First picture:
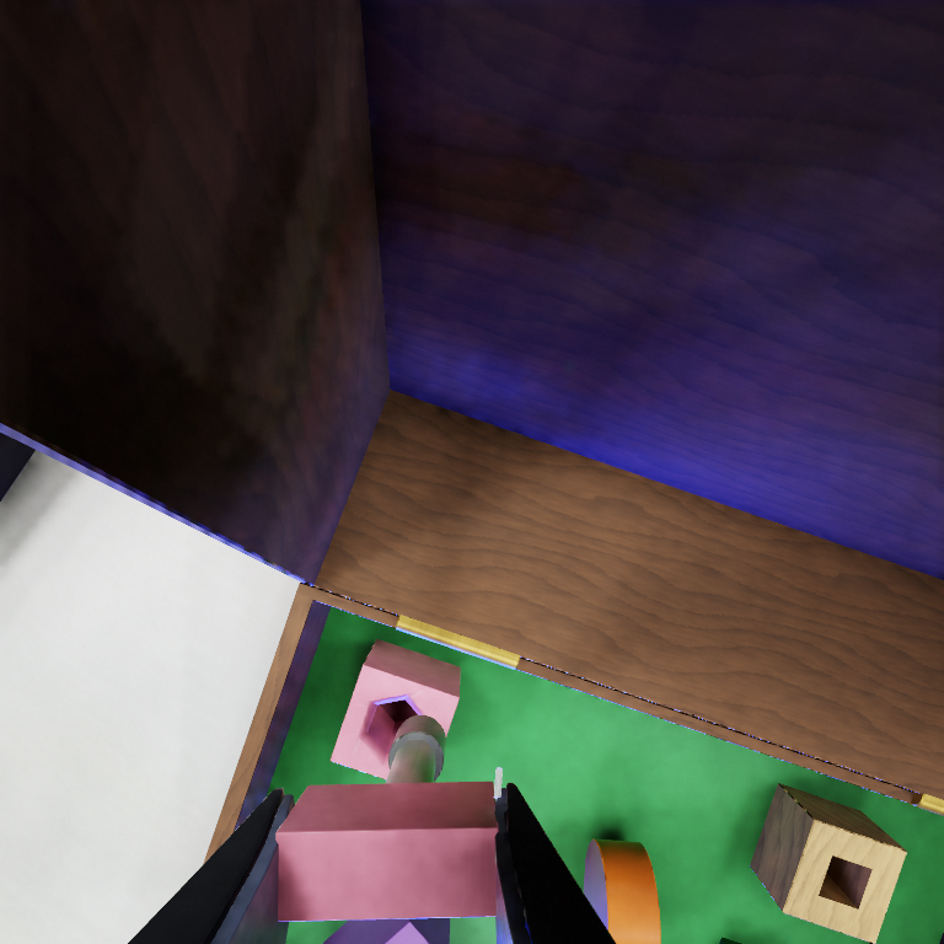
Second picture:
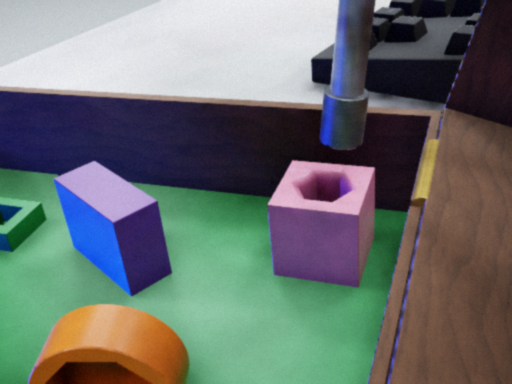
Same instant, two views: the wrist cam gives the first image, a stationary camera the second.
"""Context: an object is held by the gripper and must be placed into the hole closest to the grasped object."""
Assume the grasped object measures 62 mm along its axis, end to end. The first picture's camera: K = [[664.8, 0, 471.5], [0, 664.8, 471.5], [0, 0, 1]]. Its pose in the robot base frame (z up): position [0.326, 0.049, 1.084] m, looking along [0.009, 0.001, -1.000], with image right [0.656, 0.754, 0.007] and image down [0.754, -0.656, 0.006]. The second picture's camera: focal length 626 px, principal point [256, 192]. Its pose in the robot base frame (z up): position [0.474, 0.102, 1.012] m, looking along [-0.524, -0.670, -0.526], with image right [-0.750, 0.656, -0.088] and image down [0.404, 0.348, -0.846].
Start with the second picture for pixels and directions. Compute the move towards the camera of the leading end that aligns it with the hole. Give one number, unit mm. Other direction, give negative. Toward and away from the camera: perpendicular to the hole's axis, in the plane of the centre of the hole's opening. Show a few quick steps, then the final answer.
The second picture: leading end at [340, 140], hole at [322, 185]
The first picture: leading end at [420, 740], hole at [394, 729]
Let g be the gap along the axis, d the offset away from the second picture's camera, and s the offset to the right in the second picture
s ≈ 5.4 mm
In the second picture it looks 11.7 mm out along the axis: 0.85 g + 0.52 d - 0.01 s = 11.7
In the first picture it looks 6.3 mm across the axis (right is positive): -0.98 d - 0.18 s = 6.3
Solving: g = 18.4 mm, d = -7.4 mm
Answer: -7.4

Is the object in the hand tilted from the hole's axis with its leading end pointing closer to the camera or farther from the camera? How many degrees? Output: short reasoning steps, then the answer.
Leading end at [340, 140]
30 mm back along its center line: [353, 28]
If it were straight, that would be at [338, 29]
The difference has a component of 0.6 px farther from the camera
At about 1.32 px/mm, that's 0.6 / 1.32 = 0.5 mm
Its back end leans asin(0.5 / 30) = 1° that way, so its leading end points closer to the camera
Answer: Closer, 1 degree

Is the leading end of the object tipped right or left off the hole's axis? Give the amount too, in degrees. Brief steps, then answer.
Leading end at [340, 140]
30 mm back along its center line: [353, 28]
If it were straight, that would be at [338, 29]
The difference has a component of 15.0 px right
At about 4.22 px/mm, that's 15.0 / 4.22 = 3.6 mm
Its back end leans asin(3.6 / 30) = 7° that way, so its leading end points left
Answer: Left, 7 degrees
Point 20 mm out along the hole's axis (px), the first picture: [385, 764]
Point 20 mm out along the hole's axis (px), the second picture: [320, 123]
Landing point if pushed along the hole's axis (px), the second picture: [342, 198]
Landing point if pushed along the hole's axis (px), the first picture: [425, 711]

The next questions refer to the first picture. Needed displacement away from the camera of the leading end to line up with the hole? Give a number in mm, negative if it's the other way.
6.3
